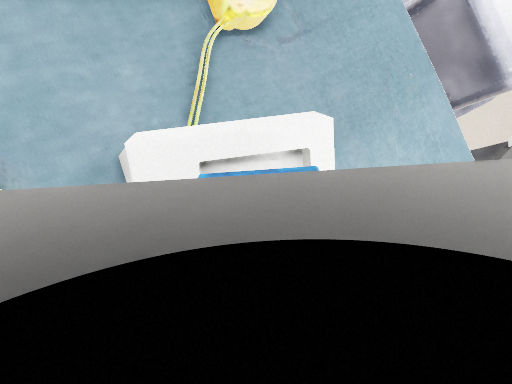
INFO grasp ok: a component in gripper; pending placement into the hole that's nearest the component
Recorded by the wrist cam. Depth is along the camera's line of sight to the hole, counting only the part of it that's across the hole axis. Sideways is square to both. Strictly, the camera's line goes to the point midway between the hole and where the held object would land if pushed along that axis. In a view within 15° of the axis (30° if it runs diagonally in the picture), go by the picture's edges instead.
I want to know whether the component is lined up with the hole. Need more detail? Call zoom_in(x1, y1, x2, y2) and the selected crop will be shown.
zoom_in(140, 110, 360, 330)
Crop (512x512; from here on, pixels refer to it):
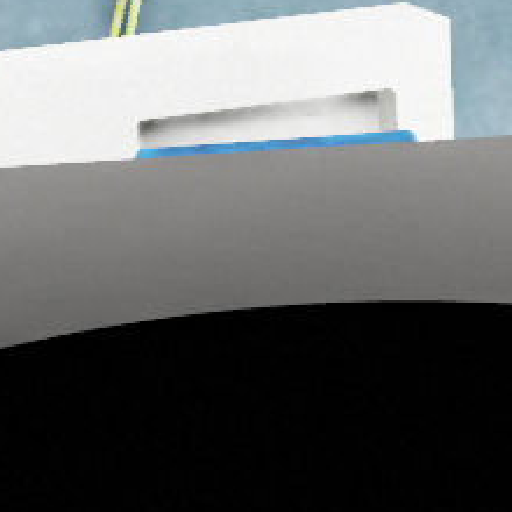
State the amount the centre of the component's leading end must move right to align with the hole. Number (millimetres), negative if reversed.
2.0
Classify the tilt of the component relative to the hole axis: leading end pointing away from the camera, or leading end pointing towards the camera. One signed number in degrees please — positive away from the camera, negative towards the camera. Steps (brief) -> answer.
Leading end at (284, 257)
10 mm back along its center line: (284, 282)
If it were straight, that would be at (291, 274)
The difference has a component of 5.2 px away from the camera
At about 4.0 px/mm, that's 5.2 / 4.0 = 1.3 mm
Its back end leans asin(1.3 / 10) = 7° that way, so its leading end points towards the camera
Answer: -7
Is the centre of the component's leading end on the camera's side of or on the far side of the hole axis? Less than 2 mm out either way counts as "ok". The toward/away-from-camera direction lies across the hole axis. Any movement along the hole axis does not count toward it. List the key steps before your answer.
Leading end at (284, 257), hole at (279, 226)
Gap along the axis ≈ 12.4 mm
Pushed straight in, it lands at (276, 239)
Its miss has a component of 10.0 px away from the camera
Scale that way ≈ 3.69 px/mm
Offset = 10.0 / 3.69 = 2.7 mm
Answer: far side
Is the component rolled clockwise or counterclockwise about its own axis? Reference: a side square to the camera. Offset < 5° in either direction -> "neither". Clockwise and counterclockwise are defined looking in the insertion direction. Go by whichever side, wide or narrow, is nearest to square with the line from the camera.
neither
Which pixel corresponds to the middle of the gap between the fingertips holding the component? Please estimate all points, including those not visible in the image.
(286, 311)
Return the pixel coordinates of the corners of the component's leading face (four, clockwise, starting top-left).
(133, 149), (416, 129), (416, 352), (171, 366)
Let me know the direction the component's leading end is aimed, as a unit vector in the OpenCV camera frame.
[0.00, -0.49, 0.87]
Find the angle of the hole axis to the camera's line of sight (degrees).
22°
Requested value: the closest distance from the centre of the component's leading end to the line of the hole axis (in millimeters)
3.3 mm
